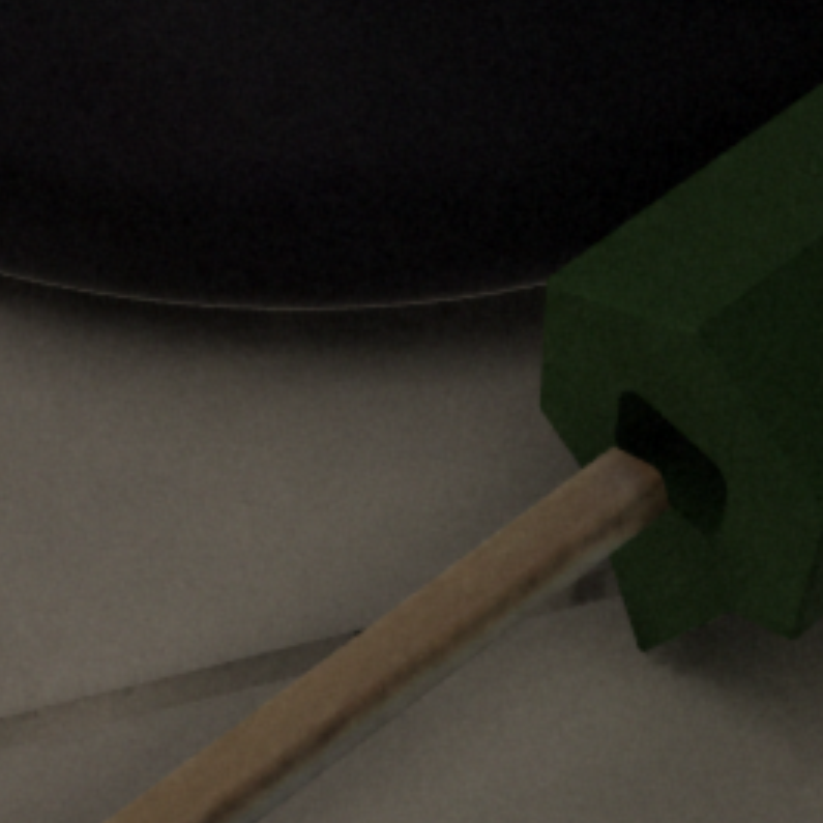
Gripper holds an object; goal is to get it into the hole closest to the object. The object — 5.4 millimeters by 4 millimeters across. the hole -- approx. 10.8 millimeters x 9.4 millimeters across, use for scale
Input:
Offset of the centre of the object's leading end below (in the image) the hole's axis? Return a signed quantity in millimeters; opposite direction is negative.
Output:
-0.5

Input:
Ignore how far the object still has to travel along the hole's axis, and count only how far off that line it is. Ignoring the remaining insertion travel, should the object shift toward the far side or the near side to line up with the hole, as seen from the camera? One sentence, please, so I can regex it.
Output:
It should shift toward the far side.

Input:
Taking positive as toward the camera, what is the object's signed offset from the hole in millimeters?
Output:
+3.0 mm

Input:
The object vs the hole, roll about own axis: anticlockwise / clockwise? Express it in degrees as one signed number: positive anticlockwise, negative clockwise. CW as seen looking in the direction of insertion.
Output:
+26

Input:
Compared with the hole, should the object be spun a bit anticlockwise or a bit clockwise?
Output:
clockwise

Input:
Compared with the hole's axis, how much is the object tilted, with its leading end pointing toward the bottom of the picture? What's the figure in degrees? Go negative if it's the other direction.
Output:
+1

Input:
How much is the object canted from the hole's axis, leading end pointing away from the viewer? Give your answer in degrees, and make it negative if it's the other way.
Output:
+2

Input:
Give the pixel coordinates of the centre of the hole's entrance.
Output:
[669, 464]

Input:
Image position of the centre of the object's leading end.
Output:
[639, 478]

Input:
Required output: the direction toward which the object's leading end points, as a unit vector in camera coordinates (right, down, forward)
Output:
[0.73, -0.55, 0.41]

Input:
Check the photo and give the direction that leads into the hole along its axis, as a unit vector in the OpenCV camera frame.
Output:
[0.73, -0.57, 0.38]

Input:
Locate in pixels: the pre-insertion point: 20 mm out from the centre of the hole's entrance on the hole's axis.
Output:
[456, 630]

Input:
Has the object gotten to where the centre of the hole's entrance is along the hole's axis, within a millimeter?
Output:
no

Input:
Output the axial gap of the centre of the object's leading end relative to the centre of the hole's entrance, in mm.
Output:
3.9 mm

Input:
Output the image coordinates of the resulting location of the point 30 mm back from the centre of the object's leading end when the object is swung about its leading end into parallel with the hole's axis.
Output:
[297, 744]

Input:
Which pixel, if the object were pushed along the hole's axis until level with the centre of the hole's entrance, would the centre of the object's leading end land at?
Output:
[680, 447]
